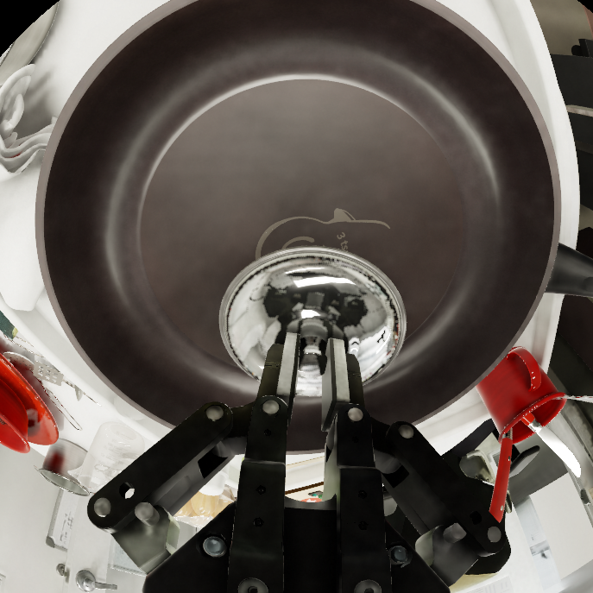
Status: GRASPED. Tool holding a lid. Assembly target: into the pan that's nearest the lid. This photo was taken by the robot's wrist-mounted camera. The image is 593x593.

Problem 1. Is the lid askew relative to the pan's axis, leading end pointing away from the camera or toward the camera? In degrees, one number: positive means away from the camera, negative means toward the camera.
2

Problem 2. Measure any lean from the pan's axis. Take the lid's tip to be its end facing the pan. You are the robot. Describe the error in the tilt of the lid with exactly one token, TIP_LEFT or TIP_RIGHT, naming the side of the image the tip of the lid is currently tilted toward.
TIP_RIGHT

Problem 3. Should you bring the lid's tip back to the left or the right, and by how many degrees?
The left, 7°

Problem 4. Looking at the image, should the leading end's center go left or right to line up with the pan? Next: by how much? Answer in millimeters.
5 mm right

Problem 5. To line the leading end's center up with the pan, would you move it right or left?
Right

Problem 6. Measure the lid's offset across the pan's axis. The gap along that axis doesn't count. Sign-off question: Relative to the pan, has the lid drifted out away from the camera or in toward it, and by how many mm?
Out away from the camera, 13 mm

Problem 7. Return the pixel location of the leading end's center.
[312, 333]

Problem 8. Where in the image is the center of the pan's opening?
[317, 303]

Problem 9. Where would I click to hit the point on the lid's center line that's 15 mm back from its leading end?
[311, 354]

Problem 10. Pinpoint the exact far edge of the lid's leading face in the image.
[323, 393]

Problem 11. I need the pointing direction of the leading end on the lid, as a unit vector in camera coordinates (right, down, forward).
[0.02, -0.62, 0.78]

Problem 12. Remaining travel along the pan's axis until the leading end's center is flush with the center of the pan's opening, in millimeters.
7 mm

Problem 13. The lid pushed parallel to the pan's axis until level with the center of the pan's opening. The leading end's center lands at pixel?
[310, 325]

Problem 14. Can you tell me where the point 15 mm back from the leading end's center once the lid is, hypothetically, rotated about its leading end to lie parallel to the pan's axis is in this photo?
[315, 354]

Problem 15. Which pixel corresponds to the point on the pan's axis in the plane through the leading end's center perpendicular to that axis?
[319, 311]
